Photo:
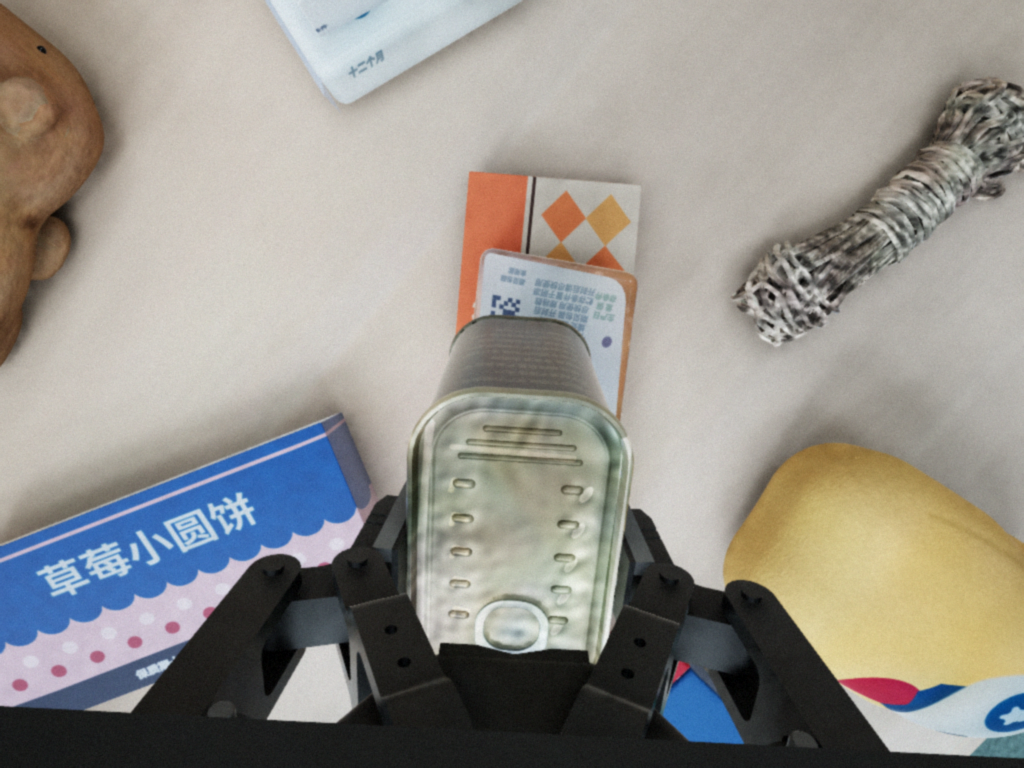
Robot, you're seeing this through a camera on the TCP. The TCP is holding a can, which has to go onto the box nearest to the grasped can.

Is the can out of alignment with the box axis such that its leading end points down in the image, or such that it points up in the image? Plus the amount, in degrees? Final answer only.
15.8° up

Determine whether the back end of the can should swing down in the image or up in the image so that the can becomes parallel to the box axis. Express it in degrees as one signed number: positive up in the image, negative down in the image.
15.8

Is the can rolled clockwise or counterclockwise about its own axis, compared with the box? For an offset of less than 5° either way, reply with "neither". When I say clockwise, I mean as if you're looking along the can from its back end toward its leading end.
neither

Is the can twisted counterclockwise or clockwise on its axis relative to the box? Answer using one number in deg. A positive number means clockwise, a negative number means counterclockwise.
-0.9

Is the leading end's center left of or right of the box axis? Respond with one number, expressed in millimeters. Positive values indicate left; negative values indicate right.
11.4

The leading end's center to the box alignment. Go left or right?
Right

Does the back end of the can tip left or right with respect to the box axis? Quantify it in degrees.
0.7° left

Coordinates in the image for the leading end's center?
(514, 437)

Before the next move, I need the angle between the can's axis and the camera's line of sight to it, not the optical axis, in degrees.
25.6

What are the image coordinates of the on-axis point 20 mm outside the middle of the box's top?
(537, 414)

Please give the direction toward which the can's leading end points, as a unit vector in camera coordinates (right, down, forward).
[0.01, -0.36, 0.93]

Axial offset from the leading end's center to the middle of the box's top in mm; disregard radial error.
Unclear when looking along the axis: roughly 78 to 112 mm. A look from the side would help.

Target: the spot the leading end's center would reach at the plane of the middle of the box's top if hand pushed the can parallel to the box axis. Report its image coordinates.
(513, 409)

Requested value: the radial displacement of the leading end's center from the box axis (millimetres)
11.4
